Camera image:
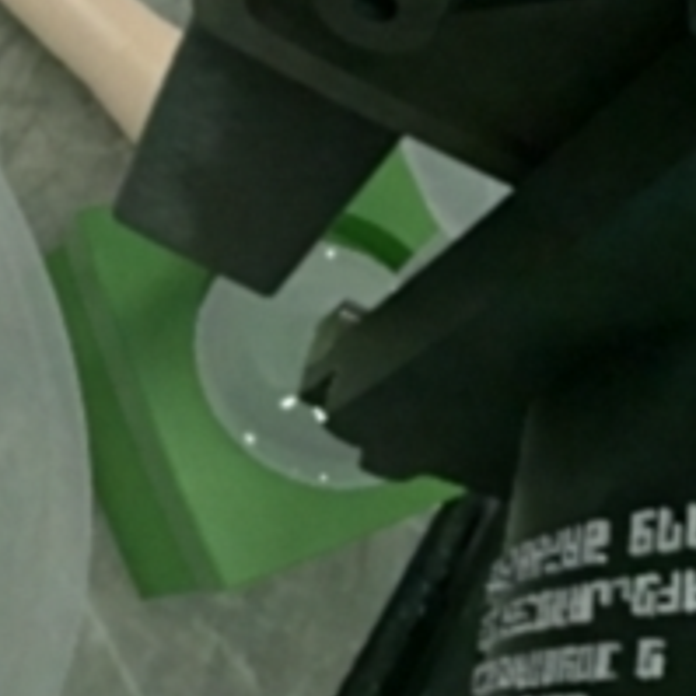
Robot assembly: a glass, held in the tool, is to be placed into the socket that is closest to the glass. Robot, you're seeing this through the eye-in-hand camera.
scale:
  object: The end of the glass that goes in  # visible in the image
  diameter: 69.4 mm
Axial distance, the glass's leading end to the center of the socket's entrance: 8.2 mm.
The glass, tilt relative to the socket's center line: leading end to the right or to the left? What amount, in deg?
1° left
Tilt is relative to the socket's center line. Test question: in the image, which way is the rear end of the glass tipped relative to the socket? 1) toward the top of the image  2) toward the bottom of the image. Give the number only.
1
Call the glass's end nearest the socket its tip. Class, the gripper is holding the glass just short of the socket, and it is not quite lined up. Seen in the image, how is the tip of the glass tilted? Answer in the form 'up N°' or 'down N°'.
down 8°
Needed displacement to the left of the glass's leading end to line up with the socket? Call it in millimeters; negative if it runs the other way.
-4
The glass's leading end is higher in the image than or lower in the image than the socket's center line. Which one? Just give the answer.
Lower
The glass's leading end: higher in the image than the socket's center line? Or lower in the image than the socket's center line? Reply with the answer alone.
Lower
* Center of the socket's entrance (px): (331, 330)
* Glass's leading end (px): (324, 363)
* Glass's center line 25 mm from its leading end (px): (360, 329)
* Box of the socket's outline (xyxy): [200, 207, 454, 459]
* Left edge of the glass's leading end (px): (194, 332)
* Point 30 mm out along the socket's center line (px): (371, 303)
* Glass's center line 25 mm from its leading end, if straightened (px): (357, 343)
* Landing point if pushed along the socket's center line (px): (314, 369)
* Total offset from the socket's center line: 13 mm
